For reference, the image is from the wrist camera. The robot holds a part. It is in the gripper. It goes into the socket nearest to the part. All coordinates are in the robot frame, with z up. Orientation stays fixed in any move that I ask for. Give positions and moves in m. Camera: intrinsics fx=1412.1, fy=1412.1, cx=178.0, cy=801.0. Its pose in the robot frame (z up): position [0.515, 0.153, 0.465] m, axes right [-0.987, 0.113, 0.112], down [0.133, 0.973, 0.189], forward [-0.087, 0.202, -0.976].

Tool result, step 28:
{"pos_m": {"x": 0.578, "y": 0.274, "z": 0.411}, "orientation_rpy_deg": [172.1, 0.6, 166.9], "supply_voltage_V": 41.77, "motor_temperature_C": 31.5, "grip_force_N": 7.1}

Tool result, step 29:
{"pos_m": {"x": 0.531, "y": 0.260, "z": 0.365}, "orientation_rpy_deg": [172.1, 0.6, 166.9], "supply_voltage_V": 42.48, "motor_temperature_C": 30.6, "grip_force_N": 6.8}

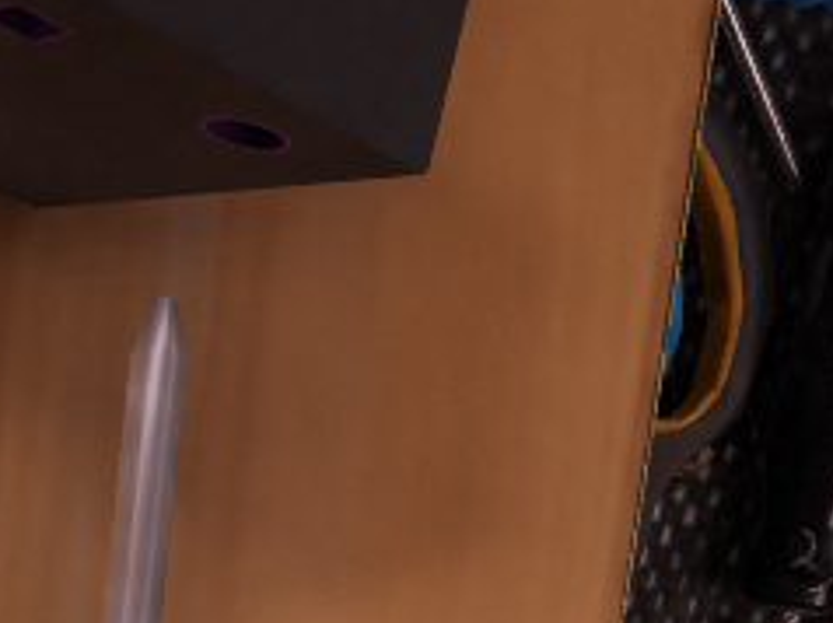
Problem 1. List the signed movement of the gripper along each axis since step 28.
{"x": -0.047, "y": -0.014, "z": -0.046}
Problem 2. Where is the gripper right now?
{"x": 0.531, "y": 0.260, "z": 0.365}
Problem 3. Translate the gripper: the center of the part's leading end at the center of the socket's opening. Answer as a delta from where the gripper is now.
{"x": -0.008, "y": -0.012, "z": -0.005}
